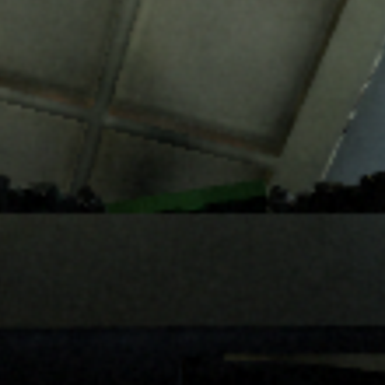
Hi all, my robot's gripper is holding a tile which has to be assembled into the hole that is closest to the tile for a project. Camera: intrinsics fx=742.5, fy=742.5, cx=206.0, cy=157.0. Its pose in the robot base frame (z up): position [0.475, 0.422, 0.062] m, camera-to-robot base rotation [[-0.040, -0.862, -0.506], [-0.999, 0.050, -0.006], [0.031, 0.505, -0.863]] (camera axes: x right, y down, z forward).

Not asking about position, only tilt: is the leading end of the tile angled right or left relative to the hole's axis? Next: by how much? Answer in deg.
0°
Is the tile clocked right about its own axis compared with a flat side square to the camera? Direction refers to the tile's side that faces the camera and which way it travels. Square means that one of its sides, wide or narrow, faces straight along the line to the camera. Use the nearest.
no
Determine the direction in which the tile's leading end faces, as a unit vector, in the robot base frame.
[-0.01, 0.00, -1.00]
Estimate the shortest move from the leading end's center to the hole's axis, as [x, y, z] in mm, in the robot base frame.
[-0.8, 3.6, 0.0]
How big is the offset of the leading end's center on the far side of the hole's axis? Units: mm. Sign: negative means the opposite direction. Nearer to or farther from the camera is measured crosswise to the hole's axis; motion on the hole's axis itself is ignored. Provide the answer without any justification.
-1.1
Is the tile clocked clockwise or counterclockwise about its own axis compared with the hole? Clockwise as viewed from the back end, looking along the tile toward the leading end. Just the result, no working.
counterclockwise
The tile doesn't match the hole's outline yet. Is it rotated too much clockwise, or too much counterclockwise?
It's rotated too much counterclockwise.
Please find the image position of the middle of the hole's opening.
x=165, y=219
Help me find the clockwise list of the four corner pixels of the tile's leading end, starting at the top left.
x=80, y=206, x=265, y=176, x=286, y=318, x=121, y=342
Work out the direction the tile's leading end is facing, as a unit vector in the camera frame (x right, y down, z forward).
[-0.03, -0.50, 0.87]
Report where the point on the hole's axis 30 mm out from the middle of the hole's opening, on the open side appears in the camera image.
x=161, y=355
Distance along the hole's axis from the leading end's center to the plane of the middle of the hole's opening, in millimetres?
13.1 mm
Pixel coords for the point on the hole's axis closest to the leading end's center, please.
x=164, y=271
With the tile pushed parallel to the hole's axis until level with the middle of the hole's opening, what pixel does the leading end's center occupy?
x=187, y=214
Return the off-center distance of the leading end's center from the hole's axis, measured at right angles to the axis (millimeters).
3.7 mm
